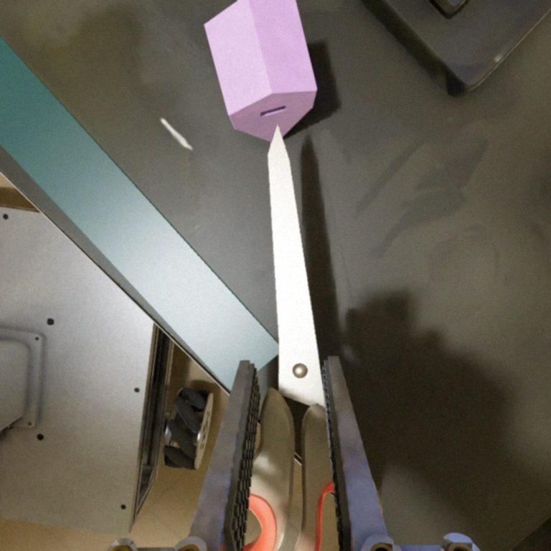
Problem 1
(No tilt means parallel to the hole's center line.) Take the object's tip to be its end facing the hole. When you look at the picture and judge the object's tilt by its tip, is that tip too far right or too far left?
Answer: The tip is too far right.

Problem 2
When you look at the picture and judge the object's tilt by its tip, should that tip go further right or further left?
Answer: The tip should go further left.

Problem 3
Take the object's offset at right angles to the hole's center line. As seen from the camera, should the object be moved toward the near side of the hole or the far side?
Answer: far

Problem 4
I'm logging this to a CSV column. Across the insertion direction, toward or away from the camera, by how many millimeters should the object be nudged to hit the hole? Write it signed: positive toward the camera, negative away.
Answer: -2.4

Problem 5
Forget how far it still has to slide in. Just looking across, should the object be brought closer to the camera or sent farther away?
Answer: farther away
